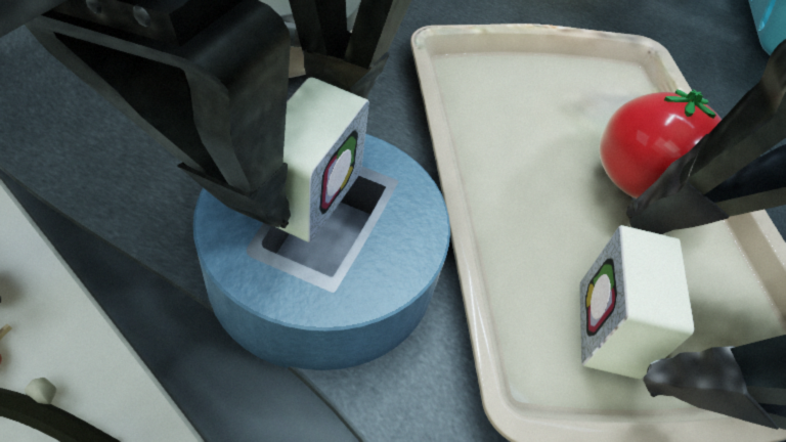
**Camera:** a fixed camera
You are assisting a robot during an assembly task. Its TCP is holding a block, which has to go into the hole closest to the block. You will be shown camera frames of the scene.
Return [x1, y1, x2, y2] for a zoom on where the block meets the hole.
[160, 100, 430, 370]
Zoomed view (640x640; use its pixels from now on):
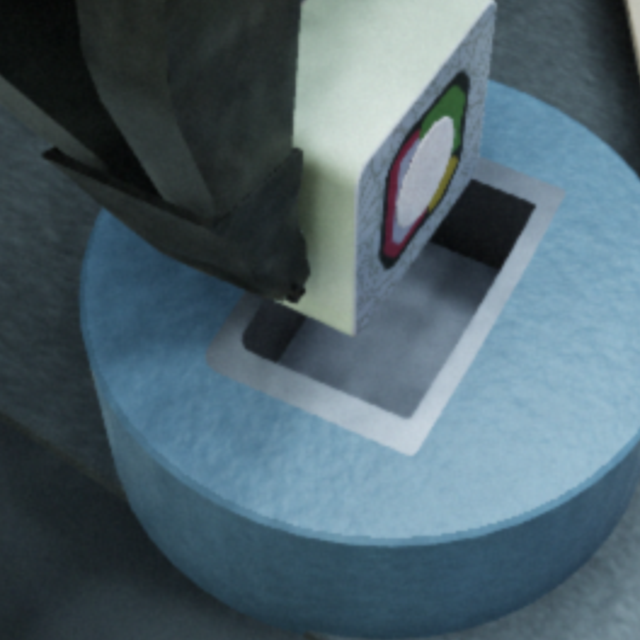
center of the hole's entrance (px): (393, 270)
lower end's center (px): (354, 225)
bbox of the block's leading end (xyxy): [221, 119, 476, 345]
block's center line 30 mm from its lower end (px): (358, 75)
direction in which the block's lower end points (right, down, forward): [-0.13, 0.60, 0.79]
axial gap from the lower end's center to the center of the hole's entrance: 2 mm
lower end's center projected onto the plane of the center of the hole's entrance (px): (354, 235)

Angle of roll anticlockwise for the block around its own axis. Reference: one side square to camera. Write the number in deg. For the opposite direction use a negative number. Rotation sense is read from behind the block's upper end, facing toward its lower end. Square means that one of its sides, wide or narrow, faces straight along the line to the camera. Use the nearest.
-28

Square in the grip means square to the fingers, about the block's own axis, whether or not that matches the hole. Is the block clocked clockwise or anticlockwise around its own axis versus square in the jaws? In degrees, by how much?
anticlockwise, 5 degrees

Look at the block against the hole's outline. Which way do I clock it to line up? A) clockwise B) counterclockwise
B

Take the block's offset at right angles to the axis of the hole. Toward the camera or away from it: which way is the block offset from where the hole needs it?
Away

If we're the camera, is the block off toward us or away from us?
away from us

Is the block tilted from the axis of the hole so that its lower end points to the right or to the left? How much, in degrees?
0 degrees
